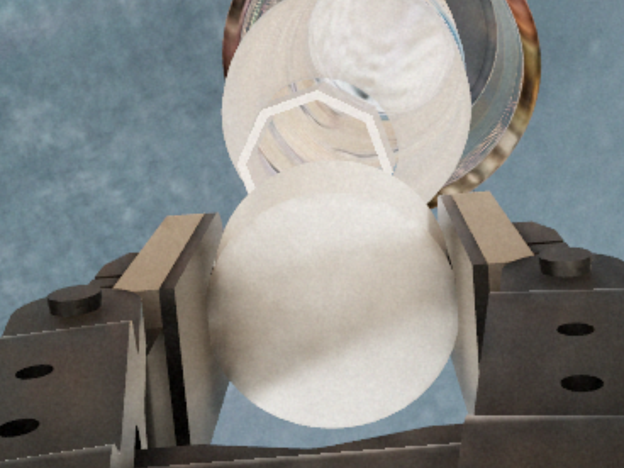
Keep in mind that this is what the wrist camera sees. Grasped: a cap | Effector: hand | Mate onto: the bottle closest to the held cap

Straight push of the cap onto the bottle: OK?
No. Tilt the cap's tail end 5° left and 5° up in the image, pivoting on its leading end. Shift the cap 6.1 mm left and 6.9 mm up in the image. Then push it straight on.

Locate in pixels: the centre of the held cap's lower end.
[333, 271]

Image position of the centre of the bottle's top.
[314, 168]

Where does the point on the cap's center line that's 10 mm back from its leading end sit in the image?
[332, 303]

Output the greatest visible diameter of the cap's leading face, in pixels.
232

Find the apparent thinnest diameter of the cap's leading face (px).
215

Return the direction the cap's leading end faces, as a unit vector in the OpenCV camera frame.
[-0.02, -0.25, 0.97]

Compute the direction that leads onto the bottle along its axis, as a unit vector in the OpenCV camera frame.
[0.07, -0.16, 0.99]

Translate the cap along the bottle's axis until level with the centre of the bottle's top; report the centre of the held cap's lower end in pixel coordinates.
[352, 210]

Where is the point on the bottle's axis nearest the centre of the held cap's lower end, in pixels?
[286, 219]

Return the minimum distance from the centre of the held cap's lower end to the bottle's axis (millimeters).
9.2
